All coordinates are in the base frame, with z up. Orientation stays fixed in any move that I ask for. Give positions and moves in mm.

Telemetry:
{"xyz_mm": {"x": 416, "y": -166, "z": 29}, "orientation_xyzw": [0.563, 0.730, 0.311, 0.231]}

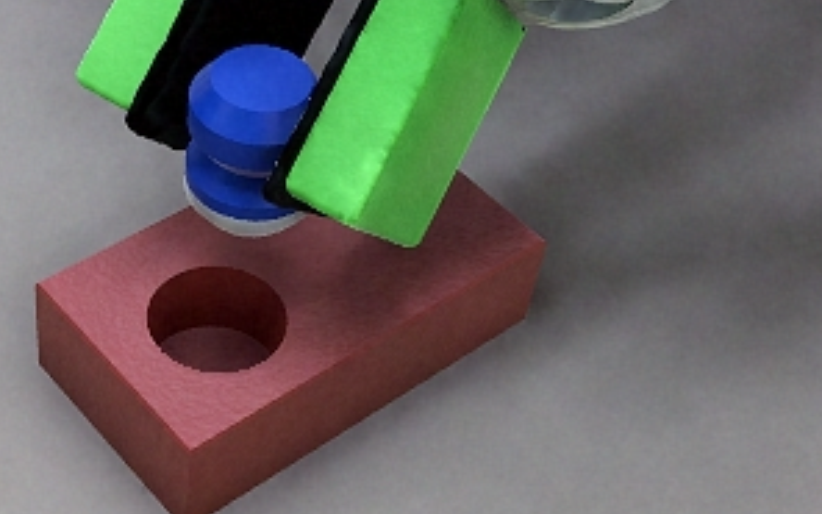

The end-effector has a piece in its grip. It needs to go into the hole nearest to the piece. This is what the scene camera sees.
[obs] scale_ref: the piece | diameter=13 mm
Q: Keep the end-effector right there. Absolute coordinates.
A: {"x": 416, "y": -166, "z": 29}

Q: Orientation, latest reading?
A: [0.563, 0.730, 0.311, 0.231]

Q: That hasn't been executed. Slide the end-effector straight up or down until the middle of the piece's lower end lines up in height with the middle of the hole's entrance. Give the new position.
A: {"x": 416, "y": -166, "z": 18}
